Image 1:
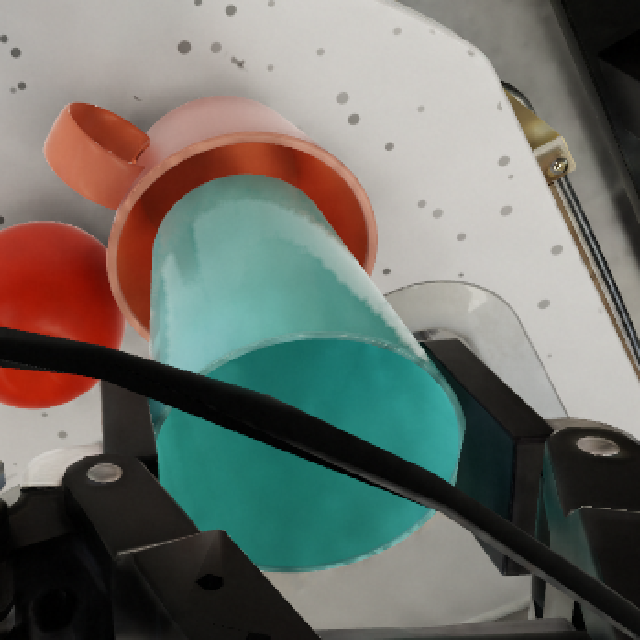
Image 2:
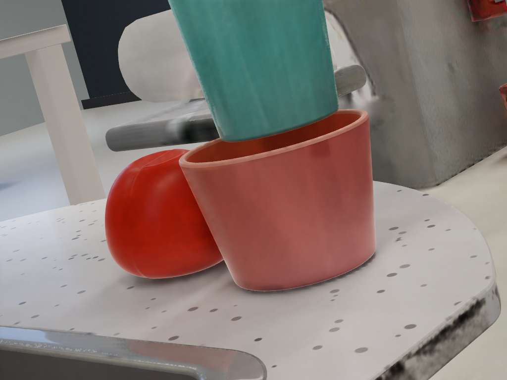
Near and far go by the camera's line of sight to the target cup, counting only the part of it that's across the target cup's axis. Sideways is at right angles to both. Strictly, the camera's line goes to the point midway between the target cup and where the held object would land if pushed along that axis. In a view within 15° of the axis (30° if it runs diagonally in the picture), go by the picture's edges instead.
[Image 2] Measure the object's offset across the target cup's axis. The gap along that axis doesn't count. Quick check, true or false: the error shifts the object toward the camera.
False
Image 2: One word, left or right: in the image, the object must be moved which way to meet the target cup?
left
